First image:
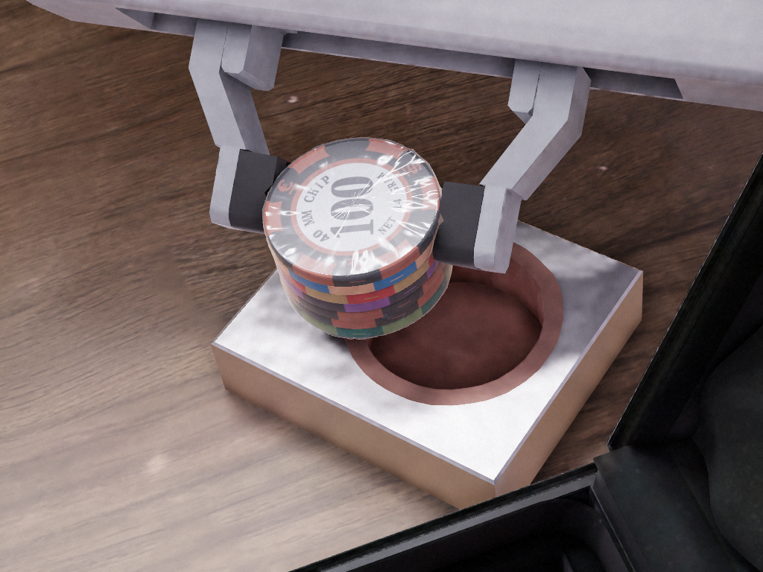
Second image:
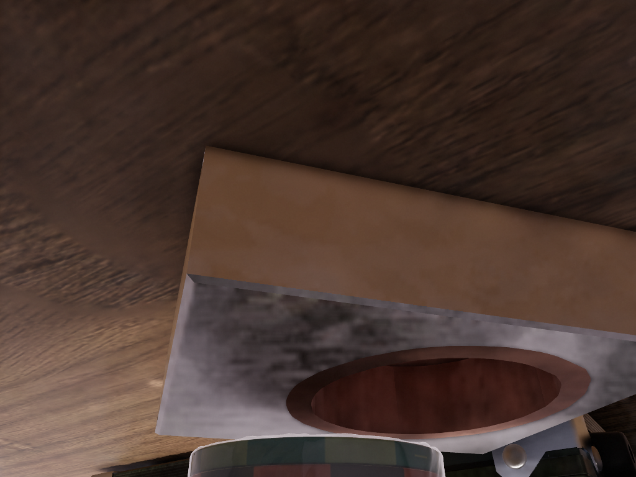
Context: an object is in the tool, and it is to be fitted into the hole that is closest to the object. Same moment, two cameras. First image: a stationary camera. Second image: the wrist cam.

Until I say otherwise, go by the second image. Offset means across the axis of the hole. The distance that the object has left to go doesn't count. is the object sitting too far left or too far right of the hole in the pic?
too far left
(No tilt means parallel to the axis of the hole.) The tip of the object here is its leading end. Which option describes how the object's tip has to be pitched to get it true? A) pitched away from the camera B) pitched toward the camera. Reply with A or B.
A
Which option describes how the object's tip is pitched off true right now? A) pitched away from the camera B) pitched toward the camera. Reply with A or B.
B
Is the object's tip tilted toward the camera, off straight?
Yes.
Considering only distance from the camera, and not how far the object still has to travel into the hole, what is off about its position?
It is too close to the camera
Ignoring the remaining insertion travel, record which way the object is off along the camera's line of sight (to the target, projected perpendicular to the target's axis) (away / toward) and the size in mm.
Toward, 5.0 mm
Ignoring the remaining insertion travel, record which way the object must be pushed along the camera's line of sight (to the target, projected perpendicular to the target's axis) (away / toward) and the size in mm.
Away, 5.0 mm
